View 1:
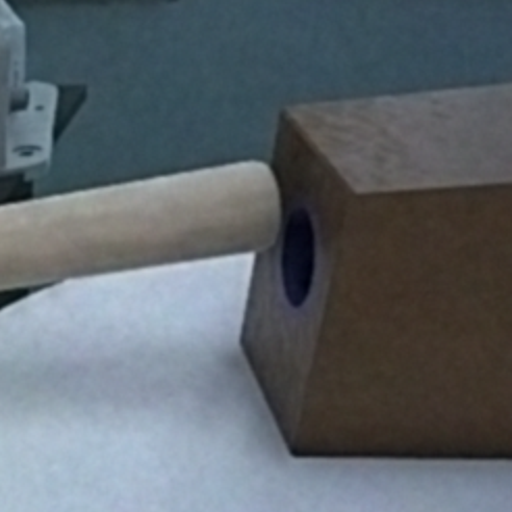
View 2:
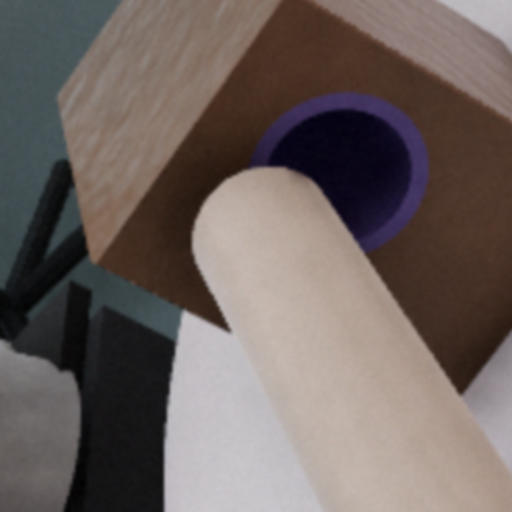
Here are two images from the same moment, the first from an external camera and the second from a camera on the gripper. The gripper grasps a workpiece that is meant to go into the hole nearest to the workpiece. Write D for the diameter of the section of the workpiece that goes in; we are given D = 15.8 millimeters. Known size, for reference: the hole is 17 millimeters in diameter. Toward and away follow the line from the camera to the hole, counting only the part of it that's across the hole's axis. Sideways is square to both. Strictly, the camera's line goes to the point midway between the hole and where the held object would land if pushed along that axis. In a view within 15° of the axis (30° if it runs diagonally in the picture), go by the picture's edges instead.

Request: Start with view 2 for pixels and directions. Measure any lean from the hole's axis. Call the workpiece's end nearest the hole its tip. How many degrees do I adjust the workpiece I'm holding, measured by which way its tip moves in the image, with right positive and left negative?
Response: 5°
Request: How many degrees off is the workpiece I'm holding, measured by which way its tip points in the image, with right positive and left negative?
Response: -5°
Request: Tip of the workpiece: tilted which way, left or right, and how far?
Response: 5° to the left
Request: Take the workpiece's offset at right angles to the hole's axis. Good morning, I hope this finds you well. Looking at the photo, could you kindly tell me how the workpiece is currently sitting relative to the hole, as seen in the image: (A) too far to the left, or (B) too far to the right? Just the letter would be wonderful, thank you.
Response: A
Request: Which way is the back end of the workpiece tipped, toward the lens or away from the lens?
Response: Away from the lens
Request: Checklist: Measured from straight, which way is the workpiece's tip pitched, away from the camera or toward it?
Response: The tip is pitched 4° toward the camera.
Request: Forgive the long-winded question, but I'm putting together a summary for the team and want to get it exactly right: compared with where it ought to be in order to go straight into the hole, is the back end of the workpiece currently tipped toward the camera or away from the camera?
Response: Away
